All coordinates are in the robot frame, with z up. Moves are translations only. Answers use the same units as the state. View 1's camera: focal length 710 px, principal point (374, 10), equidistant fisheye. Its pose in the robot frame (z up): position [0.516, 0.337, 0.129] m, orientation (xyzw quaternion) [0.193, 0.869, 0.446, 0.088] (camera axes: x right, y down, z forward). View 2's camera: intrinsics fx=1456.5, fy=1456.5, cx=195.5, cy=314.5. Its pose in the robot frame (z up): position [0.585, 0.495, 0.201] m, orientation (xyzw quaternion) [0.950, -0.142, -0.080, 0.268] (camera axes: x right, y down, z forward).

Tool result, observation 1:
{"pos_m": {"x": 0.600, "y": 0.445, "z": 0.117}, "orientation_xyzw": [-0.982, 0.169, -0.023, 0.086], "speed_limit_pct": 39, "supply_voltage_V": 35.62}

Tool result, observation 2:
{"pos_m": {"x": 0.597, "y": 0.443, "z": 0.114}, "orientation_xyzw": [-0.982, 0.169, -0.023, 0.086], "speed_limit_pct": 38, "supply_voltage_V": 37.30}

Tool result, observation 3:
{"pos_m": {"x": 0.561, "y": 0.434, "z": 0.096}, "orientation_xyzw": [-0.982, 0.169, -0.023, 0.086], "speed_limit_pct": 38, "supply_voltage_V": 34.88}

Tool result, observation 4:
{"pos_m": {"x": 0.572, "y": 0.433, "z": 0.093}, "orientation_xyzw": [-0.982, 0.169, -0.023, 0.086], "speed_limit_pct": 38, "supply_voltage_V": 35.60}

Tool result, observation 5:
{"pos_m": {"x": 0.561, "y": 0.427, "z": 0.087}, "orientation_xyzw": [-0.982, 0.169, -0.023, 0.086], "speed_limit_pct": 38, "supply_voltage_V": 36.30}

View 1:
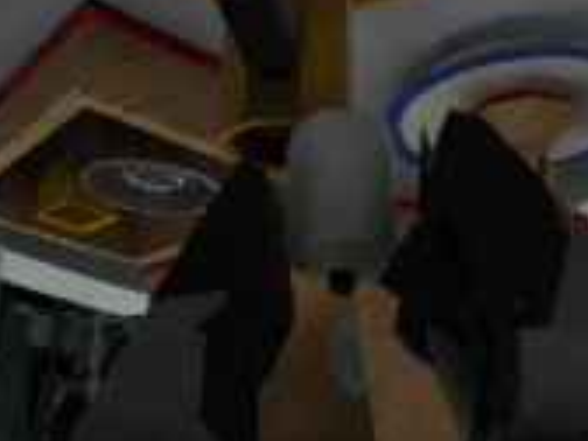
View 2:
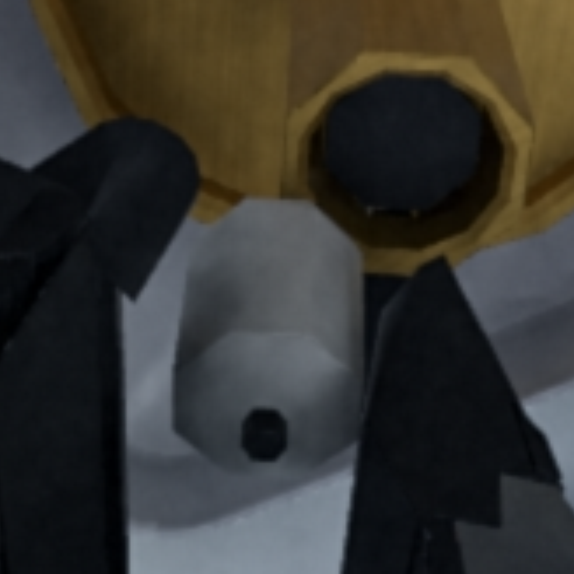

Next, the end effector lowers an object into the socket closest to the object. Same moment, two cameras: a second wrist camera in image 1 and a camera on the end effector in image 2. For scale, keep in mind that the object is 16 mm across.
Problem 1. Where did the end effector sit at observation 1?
{"x": 0.600, "y": 0.445, "z": 0.117}

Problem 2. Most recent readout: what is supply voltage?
36.30 V
